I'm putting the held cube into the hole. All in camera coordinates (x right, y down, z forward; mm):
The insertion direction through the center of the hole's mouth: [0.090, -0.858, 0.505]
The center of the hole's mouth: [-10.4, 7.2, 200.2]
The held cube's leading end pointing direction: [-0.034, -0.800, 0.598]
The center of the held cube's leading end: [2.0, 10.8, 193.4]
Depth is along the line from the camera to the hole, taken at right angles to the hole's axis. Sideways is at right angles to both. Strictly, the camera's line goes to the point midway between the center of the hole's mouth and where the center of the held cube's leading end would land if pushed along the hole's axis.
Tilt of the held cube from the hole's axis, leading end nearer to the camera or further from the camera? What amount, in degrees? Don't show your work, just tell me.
7° further
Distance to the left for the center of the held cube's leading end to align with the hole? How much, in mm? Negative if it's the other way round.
12.6
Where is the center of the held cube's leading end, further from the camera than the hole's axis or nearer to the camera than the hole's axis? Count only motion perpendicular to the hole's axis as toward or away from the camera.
nearer
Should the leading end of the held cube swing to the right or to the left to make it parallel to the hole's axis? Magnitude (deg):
7° right
